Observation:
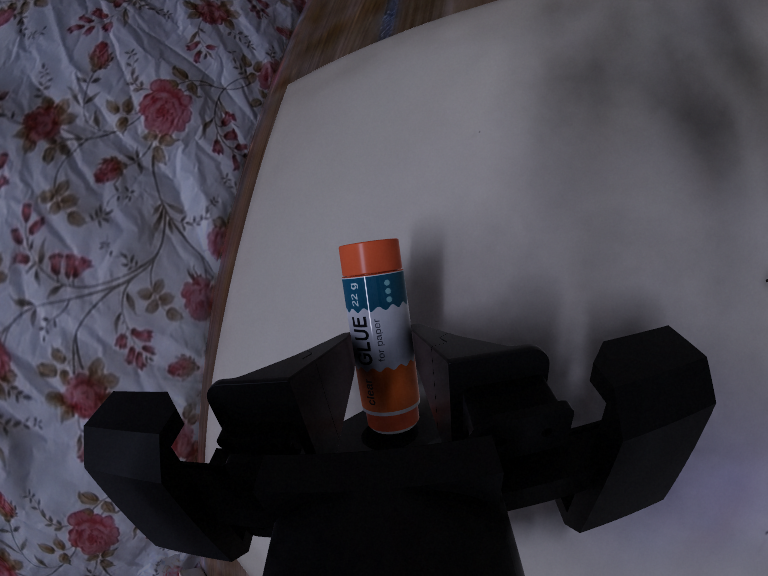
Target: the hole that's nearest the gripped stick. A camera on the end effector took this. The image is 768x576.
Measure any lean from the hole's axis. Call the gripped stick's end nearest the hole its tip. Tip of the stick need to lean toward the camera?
No

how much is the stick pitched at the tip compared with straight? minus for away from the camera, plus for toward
+6°

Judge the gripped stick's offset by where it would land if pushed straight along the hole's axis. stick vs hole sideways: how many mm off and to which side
2.9 mm, right

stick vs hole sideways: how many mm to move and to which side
2.9 mm, left

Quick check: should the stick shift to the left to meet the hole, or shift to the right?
It should shift to the left.
